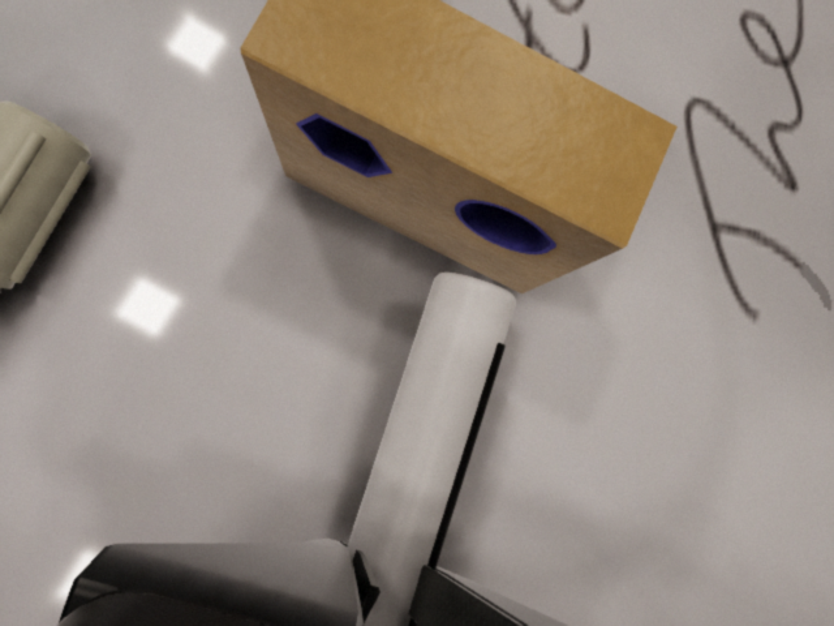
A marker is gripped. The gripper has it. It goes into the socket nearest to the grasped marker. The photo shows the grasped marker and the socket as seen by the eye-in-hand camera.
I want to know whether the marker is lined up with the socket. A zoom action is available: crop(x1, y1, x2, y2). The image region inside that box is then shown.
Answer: crop(190, 100, 670, 580)
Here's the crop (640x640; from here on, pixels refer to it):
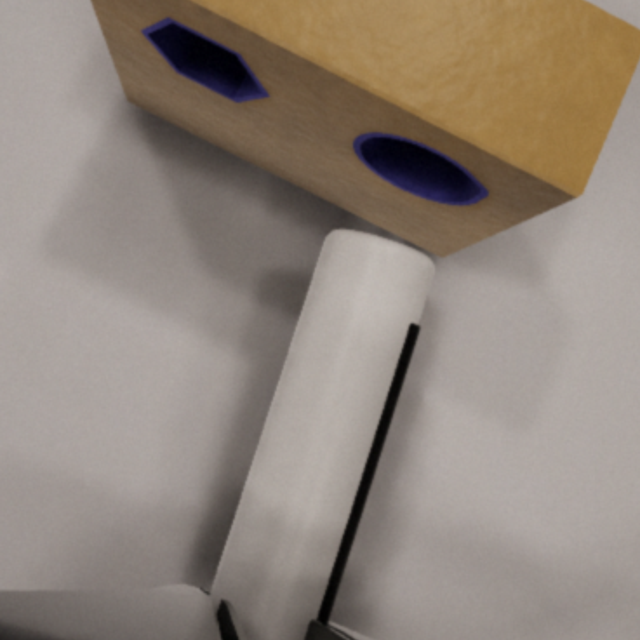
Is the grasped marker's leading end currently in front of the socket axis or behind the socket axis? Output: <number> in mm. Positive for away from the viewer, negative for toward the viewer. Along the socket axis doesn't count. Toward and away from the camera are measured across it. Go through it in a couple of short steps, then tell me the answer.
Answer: Leading end at (383, 244), socket at (419, 172)
Gap along the axis ≈ 11.9 mm
Pushed straight in, it lands at (415, 175)
Its miss has a component of 4.9 px away from the viewer
Scale that way ≈ 2.35 px/mm
Offset = 4.9 / 2.35 = 2.1 mm
Answer: 2.1
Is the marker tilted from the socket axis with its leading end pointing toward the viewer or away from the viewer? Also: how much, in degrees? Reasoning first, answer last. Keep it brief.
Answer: If it were straight, the marker would be seen about 76° from end-on
It's seen about 82° from end-on
Its back end leans 82 - 76 = 6° away from the viewer, so its leading end points toward the viewer
Answer: 6° toward
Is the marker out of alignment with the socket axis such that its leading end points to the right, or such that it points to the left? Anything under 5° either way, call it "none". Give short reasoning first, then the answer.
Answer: Leading end at (383, 244)
50 mm back along its center line: (279, 567)
If it were straight, that would be at (235, 560)
The difference has a component of 43.4 px to the right
At about 7.04 px/mm, that's 43.4 / 7.04 = 6.2 mm
Its back end leans asin(6.2 / 50) = 7° that way, so its leading end points to the left
Answer: left
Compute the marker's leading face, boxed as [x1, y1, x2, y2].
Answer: [329, 225, 437, 262]
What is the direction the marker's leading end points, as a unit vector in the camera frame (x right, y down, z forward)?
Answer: [0.31, -0.95, 0.05]
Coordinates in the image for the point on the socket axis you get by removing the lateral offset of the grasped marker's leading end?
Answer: (386, 242)
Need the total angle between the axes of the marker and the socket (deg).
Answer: 9
